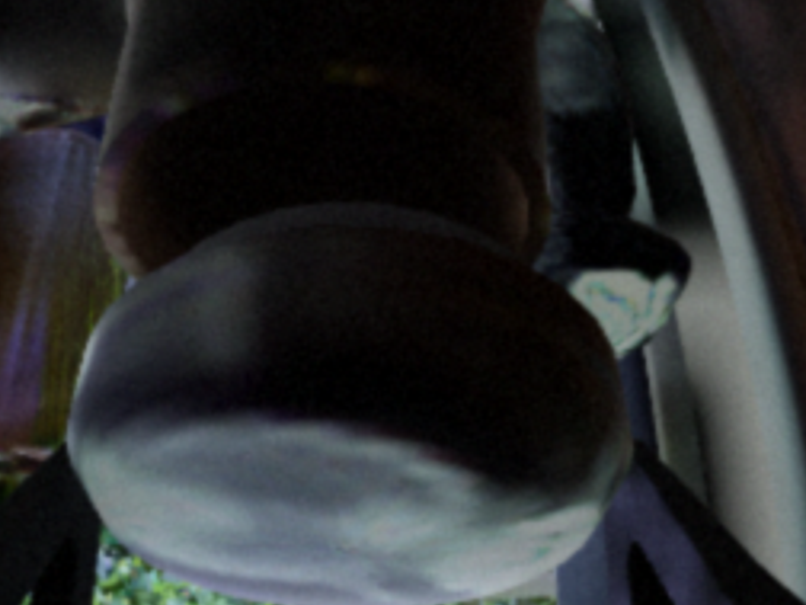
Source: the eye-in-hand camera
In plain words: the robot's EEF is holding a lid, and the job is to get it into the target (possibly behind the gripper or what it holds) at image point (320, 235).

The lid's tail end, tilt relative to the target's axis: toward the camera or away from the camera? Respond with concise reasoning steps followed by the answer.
If it were straight, the lid would be seen about 62° from end-on
It's seen about 54° from end-on
Its tail end leans 62 - 54 = 8° toward the camera, so its leading end points away from the camera
So: toward
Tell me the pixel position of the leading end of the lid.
[351, 353]
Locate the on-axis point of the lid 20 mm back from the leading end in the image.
[349, 462]
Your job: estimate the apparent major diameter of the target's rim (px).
412 px
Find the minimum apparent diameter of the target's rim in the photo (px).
253 px
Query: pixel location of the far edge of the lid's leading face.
[344, 452]
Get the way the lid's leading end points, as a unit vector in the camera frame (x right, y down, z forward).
[0.02, -0.83, 0.56]
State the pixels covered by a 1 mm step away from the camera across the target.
3.4
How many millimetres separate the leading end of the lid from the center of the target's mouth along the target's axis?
22.2 mm
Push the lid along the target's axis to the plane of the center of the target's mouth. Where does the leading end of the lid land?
[354, 242]
